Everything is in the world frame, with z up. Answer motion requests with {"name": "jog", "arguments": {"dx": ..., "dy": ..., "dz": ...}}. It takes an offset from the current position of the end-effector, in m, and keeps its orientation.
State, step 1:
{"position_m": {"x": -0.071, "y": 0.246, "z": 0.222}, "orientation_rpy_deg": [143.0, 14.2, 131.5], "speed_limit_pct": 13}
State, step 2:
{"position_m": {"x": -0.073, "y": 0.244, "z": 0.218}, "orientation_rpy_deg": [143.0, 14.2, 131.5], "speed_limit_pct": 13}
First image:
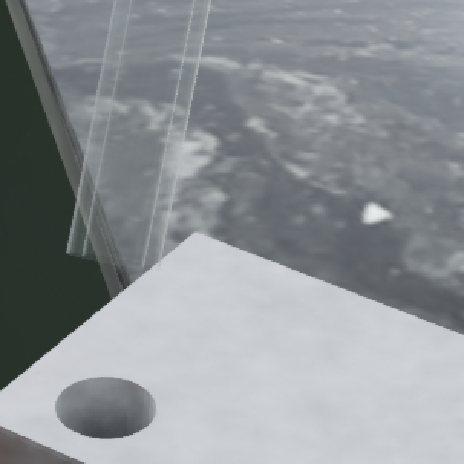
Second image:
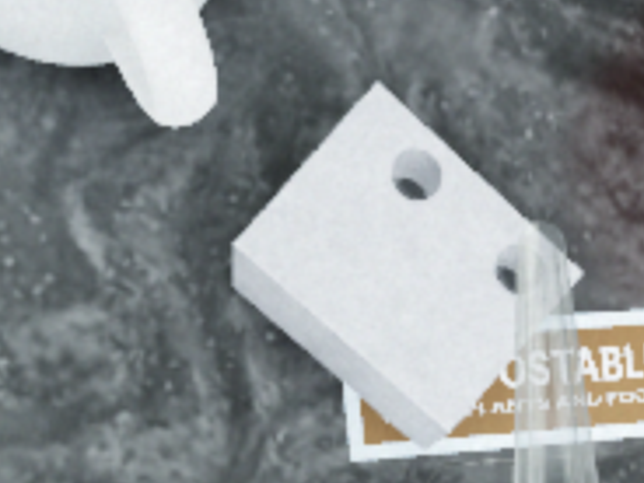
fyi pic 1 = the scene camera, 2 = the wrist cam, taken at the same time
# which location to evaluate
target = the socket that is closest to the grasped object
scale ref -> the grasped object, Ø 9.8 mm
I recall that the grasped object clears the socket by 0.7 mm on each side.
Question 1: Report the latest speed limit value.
13%
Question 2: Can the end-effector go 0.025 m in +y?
{"name": "jog", "arguments": {"dx": 0.000, "dy": 0.025, "dz": 0.000}}
